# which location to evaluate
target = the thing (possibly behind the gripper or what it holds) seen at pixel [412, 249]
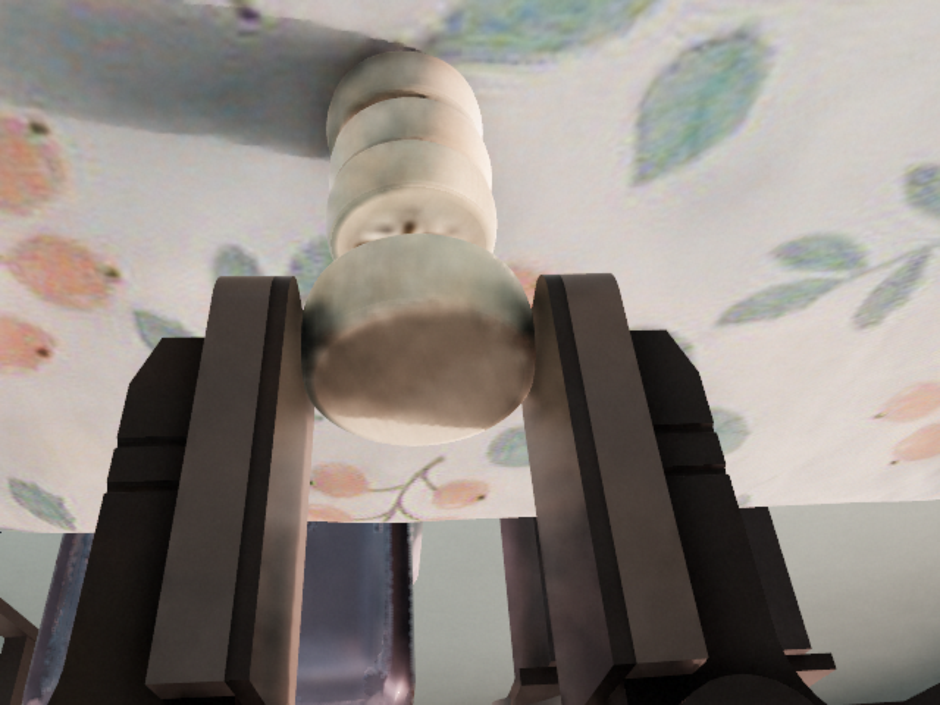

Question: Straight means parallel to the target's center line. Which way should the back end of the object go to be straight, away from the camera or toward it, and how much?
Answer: Away from the camera, 4 degrees.
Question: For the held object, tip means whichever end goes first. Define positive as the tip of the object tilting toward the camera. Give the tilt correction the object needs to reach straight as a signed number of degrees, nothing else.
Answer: 4
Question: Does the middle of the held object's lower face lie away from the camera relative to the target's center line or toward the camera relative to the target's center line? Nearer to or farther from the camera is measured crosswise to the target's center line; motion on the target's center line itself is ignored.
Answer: toward
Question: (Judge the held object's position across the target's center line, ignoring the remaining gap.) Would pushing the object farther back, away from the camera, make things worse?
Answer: No
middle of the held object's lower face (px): (417, 311)
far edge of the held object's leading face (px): (419, 380)
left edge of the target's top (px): (327, 251)
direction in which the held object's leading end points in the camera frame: [-0.07, -0.76, 0.65]
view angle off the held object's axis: 46°
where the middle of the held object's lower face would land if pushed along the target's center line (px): (412, 163)
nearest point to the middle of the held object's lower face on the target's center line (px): (417, 391)
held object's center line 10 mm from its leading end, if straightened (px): (420, 387)
